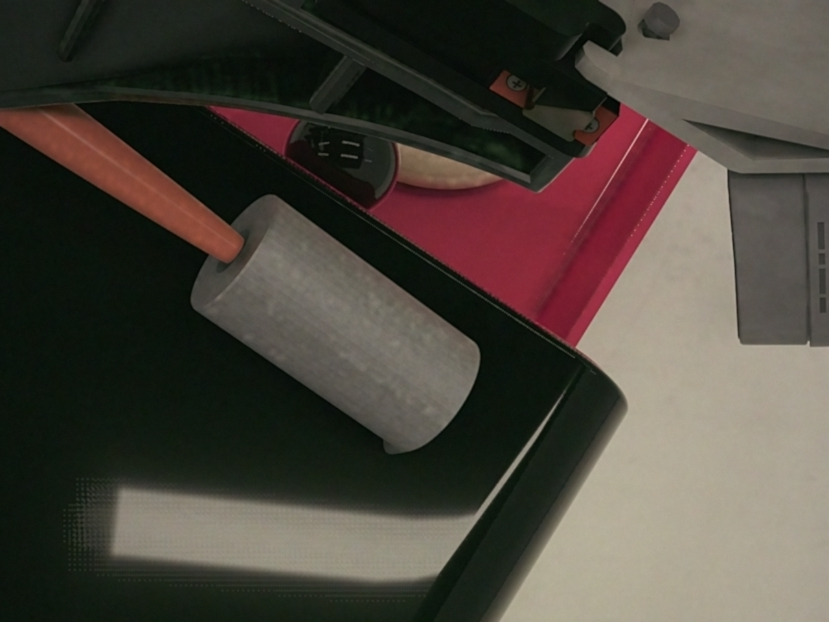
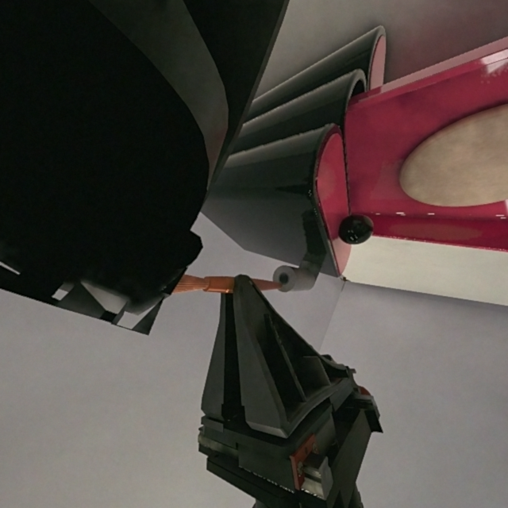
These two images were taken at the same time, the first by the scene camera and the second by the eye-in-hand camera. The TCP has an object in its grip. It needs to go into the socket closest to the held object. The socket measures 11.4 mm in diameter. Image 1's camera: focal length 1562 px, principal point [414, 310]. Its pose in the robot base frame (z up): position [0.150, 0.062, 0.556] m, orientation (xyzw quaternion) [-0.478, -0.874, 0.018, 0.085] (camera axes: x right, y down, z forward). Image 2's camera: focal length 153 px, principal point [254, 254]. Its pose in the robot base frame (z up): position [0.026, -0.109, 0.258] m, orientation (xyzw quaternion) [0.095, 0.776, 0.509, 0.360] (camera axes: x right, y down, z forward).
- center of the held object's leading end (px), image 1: [238, 253]
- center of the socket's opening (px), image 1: [233, 250]
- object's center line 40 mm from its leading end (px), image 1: [75, 139]
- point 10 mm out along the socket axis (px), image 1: [194, 223]
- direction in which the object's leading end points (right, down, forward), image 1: [0.76, 0.54, 0.36]
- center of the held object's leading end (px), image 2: [280, 285]
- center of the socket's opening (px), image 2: [283, 278]
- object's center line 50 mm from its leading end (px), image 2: [250, 284]
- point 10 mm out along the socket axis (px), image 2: [279, 278]
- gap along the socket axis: 1 mm
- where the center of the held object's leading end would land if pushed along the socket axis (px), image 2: [280, 285]
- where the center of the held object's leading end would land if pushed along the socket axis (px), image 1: [242, 256]

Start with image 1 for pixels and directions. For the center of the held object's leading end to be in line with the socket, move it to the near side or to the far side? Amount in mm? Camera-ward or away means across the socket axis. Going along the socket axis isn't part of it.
far side, 8 mm

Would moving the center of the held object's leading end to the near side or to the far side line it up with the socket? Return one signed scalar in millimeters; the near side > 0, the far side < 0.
-8

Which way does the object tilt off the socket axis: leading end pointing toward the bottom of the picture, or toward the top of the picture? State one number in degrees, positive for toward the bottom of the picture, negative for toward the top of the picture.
-1

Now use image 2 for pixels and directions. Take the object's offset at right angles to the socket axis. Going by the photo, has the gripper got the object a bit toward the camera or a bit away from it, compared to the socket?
A bit away from the camera, 3 mm.

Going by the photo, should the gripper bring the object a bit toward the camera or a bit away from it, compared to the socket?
A bit toward the camera, 3 mm.
